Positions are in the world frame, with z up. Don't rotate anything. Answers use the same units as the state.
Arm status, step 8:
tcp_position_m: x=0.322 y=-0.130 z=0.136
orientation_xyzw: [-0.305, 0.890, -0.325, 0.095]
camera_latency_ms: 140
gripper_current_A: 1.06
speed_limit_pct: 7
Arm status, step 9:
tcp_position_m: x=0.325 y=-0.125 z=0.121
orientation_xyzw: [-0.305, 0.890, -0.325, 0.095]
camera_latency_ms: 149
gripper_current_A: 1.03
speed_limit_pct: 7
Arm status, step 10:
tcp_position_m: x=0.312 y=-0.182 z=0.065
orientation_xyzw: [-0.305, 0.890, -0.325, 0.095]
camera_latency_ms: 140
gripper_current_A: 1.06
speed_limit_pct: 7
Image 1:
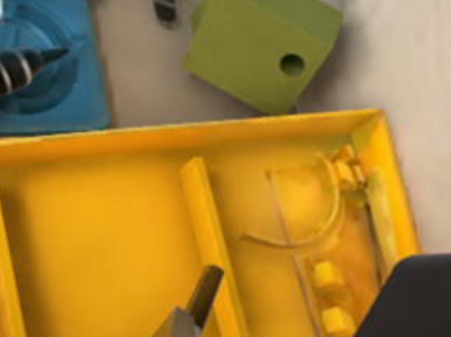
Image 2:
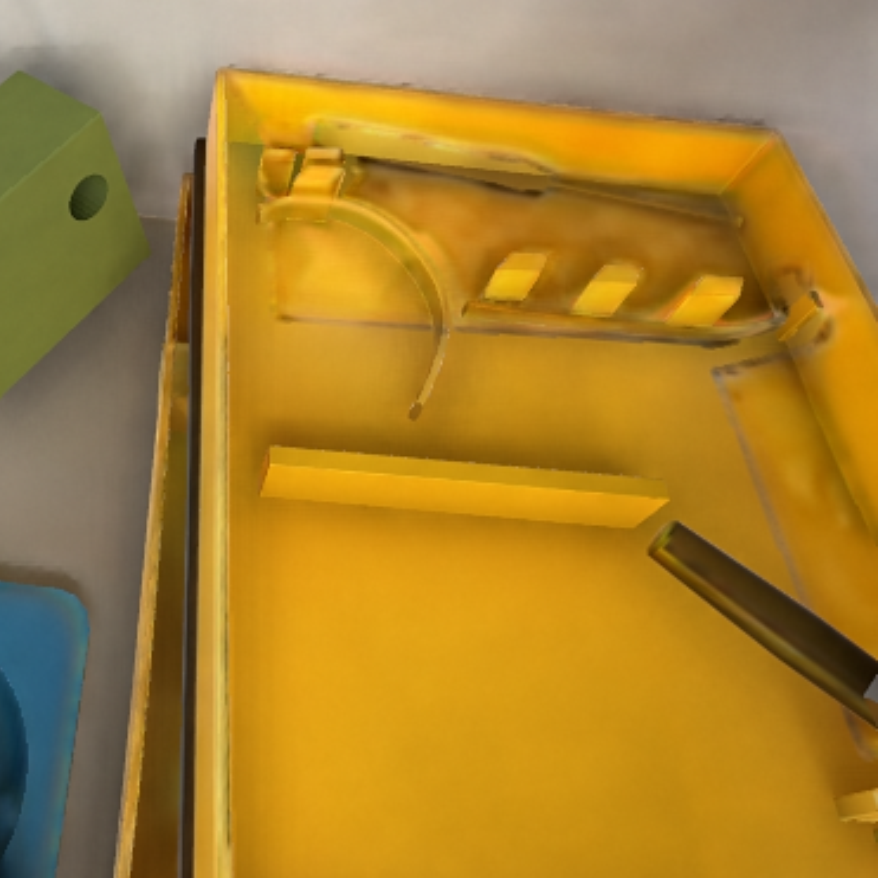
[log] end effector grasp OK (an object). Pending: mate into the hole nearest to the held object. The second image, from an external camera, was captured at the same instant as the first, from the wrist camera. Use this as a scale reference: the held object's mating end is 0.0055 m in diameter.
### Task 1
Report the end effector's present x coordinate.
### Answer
0.312
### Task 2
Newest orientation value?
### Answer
[-0.305, 0.890, -0.325, 0.095]
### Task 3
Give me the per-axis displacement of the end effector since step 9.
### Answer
x=-0.013 y=-0.057 z=-0.056
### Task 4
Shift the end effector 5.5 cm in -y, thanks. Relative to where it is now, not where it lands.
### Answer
x=0.000 y=-0.055 z=0.000
